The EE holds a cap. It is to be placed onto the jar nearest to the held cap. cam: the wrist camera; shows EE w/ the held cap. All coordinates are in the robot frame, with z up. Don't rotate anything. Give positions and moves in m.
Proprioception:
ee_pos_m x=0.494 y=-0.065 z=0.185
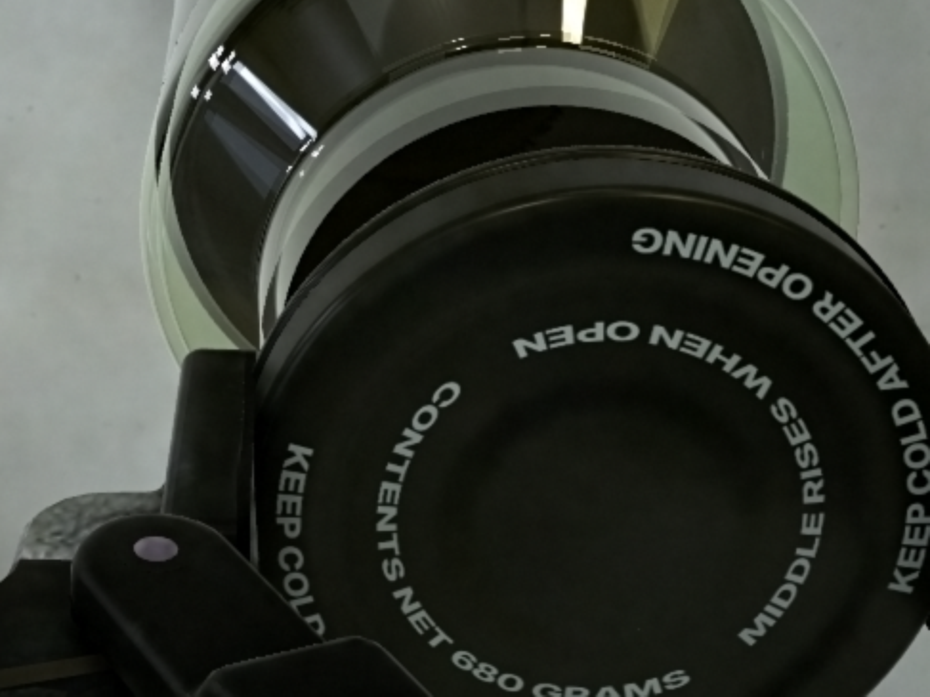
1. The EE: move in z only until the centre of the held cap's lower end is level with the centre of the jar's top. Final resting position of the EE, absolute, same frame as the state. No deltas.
x=0.494 y=-0.065 z=0.165
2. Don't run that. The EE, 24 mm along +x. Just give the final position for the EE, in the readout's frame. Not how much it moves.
x=0.518 y=-0.065 z=0.185
